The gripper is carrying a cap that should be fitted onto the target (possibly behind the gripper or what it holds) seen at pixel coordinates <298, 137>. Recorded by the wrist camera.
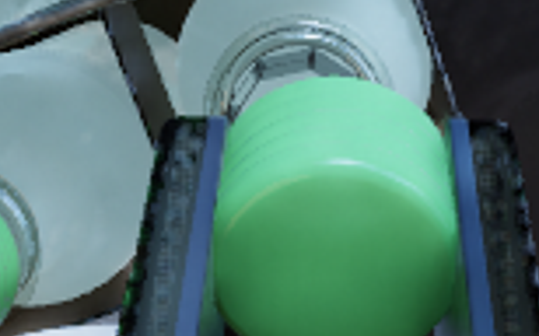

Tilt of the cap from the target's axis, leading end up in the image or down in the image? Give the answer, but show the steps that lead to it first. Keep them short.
Leading end at [333, 174]
10 mm back along its center line: [333, 227]
If it were straight, that would be at [334, 196]
The difference has a component of 33.3 px down in the image
At about 9.66 px/mm, that's 33.3 / 9.66 = 3.4 mm
Its tail end leans asin(3.4 / 10) = 20° that way, so its leading end points up in the image
Answer: up
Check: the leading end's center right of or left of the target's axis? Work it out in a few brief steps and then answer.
Leading end at [333, 174], target at [298, 137]
Gap along the axis ≈ 20.5 mm
Pushed straight on, it lands at [331, 138]
Its miss has a component of 33.7 px right
Scale that way ≈ 7.81 px/mm
Offset = 33.7 / 7.81 = 4.3 mm
Answer: right
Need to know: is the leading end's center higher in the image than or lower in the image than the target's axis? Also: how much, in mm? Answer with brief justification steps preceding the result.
Leading end at [333, 174], target at [298, 137]
Gap along the axis ≈ 20.5 mm
Pushed straight on, it lands at [331, 138]
Its miss has a component of 1.7 px down in the image
Scale that way ≈ 7.67 px/mm
Offset = 1.7 / 7.67 = 0.2 mm
Answer: lower, 0.2 mm
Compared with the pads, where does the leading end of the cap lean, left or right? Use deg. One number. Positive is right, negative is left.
0
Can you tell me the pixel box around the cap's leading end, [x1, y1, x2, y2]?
[216, 70, 449, 267]
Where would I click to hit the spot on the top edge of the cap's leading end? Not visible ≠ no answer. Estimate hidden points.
[332, 70]
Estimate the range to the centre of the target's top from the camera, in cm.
13.9 cm
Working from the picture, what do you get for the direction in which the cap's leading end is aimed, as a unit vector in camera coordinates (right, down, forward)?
[-0.02, -0.48, 0.88]
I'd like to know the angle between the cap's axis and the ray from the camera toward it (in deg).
33°
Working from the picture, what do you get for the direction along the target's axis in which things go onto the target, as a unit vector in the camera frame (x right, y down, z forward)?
[-0.04, -0.14, 0.99]
